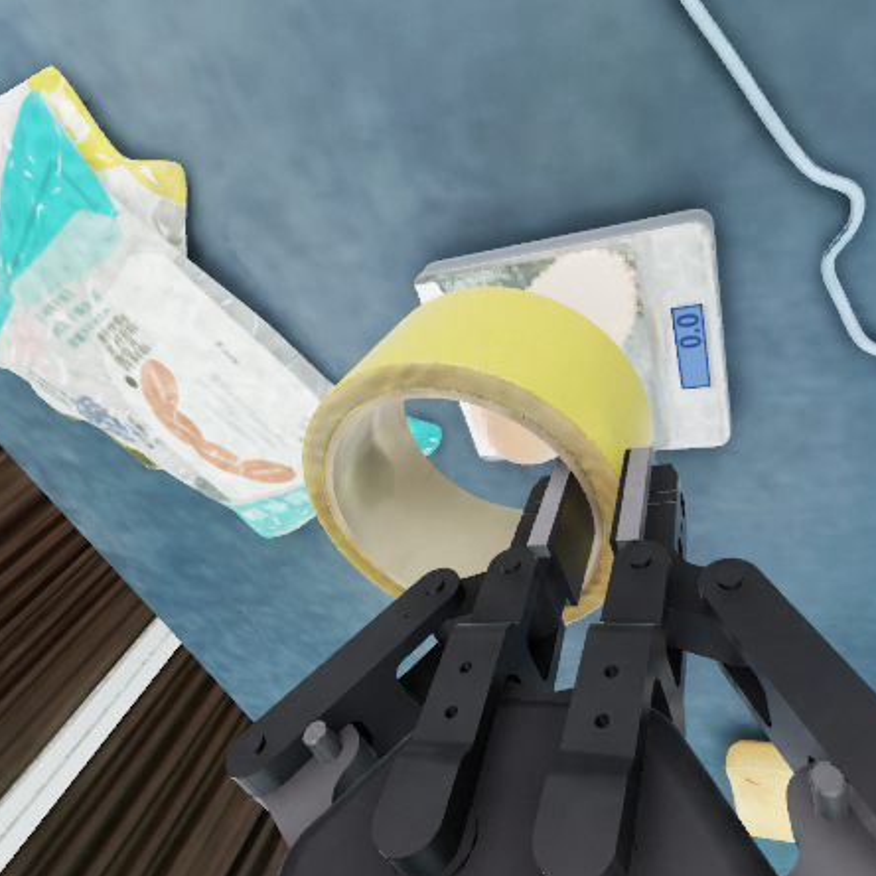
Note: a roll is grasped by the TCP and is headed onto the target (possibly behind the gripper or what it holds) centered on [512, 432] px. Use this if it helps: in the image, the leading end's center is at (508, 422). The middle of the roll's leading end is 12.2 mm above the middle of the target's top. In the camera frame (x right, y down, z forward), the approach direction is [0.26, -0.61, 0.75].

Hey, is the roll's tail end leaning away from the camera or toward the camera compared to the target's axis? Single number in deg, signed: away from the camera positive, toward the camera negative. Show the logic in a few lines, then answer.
If it were straight, the roll would be seen about 41° from end-on
It's seen about 37° from end-on
Its tail end leans 41 - 37 = 4° toward the camera, so its leading end points away from the camera
So: -4

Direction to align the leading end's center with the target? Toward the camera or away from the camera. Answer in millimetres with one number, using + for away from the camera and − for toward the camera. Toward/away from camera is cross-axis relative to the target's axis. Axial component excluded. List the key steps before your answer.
Leading end at (508, 422), target at (512, 432)
Gap along the axis ≈ 12.2 mm
Pushed straight on, it lands at (517, 402)
Its miss has a component of 28.9 px toward the camera
Scale that way ≈ 2.0 px/mm
Offset = 28.9 / 2.0 = 14.4 mm
So: 14.4

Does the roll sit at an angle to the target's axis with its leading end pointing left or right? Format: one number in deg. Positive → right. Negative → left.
2
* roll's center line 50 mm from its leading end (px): (461, 512)
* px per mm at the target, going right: 2.6
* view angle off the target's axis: 41°
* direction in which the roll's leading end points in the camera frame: [0.27, -0.56, 0.79]
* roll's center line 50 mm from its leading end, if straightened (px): (463, 521)
